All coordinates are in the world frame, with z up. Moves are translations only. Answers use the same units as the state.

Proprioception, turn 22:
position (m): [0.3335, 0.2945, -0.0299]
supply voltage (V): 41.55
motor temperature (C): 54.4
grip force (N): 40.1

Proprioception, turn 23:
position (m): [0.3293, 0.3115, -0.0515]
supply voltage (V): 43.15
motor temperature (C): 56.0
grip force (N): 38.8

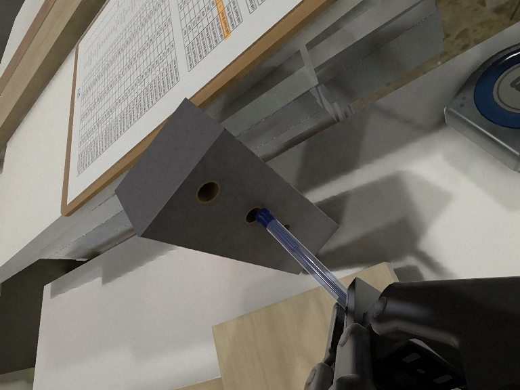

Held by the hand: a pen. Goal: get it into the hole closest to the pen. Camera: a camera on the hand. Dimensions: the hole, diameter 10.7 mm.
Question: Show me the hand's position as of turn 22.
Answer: [0.3335, 0.2945, -0.0299]

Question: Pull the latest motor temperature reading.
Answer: 56.0 C
